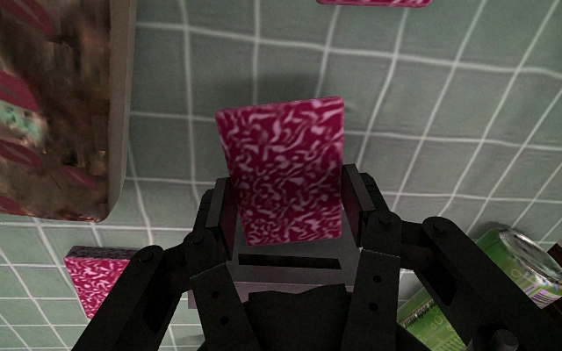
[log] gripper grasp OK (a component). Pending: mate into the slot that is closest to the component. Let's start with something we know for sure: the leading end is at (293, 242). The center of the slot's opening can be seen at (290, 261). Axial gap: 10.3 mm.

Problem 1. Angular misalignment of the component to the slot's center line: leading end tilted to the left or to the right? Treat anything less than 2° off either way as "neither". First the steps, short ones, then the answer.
Leading end at (293, 242)
50 mm back along its center line: (285, 175)
If it were straight, that would be at (310, 176)
The difference has a component of 24.6 px to the left
At about 1.96 px/mm, that's 24.6 / 1.96 = 12.6 mm
Its rear end leans asin(12.6 / 50) = 15° that way, so its leading end points to the right
Final answer: Right
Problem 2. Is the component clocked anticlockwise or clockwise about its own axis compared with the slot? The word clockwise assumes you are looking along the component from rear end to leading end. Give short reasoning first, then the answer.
Across its leading end, its midline runs from (247, 246) to (338, 237)
Matched to the slot, that would run from (247, 247) to (338, 236)
So it's rolled about 2° clockwise
Final answer: Clockwise
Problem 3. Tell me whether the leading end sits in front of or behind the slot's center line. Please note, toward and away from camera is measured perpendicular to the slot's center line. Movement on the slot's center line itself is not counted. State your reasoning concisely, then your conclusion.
Leading end at (293, 242), slot at (290, 261)
Gap along the axis ≈ 10.3 mm
Pushed straight in, it lands at (290, 253)
Its miss has a component of 8.0 px away from the viewer
Scale that way ≈ 1.27 px/mm
Offset = 8.0 / 1.27 = 6.3 mm
Final answer: Behind
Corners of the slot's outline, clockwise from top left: (238, 253), (338, 258), (341, 269), (237, 264)
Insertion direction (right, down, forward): [-0.16, 0.80, 0.57]
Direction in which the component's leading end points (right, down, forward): [0.10, 0.81, 0.57]
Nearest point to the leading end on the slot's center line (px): (293, 250)
